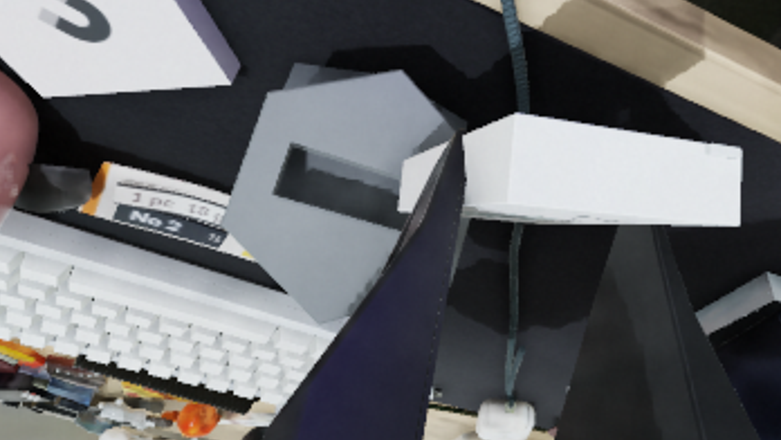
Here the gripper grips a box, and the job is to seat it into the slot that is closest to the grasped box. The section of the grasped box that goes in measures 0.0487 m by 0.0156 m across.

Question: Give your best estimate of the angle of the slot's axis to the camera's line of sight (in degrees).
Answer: 5°
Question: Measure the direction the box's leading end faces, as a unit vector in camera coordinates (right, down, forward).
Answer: [-0.35, 0.11, 0.93]
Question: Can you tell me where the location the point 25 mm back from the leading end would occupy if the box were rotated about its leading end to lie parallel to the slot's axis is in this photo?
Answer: x=499, y=192
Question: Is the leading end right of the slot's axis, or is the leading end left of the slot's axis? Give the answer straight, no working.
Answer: right
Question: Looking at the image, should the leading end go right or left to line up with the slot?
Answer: left
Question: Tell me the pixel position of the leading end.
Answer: x=475, y=193
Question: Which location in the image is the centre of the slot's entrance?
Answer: x=362, y=192
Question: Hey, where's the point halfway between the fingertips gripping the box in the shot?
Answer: x=551, y=182
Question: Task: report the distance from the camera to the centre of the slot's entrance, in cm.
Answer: 19.1 cm
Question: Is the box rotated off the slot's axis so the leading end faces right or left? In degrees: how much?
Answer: left, 4°
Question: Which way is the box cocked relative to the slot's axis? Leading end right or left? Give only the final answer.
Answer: left
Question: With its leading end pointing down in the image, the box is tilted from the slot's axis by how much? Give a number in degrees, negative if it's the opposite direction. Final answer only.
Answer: 2
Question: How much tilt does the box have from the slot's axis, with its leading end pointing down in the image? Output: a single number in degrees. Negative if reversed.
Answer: 2
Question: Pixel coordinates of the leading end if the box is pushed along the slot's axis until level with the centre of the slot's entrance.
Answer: x=472, y=193
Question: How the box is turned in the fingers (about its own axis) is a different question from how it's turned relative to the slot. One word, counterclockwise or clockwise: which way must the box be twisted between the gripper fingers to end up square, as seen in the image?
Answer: clockwise
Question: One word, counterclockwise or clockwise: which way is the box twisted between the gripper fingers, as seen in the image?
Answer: counterclockwise
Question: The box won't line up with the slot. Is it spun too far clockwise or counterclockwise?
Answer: It's spun 11° too far counterclockwise.
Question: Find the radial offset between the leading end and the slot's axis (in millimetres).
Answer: 35.0 mm
